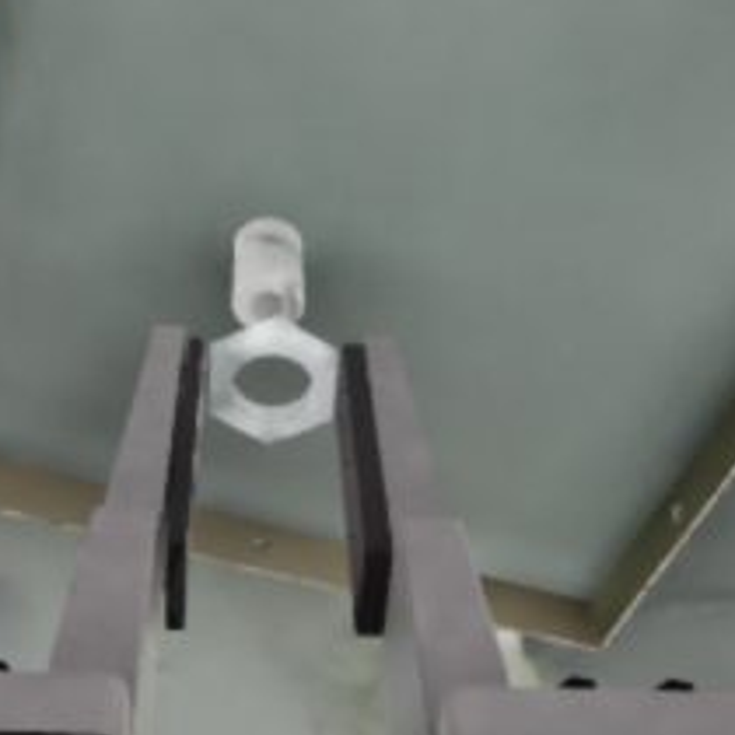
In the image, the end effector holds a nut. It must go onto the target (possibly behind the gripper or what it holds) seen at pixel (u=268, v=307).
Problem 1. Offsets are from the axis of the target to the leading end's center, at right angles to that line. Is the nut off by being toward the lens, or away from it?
Toward the lens, 2.8 mm.
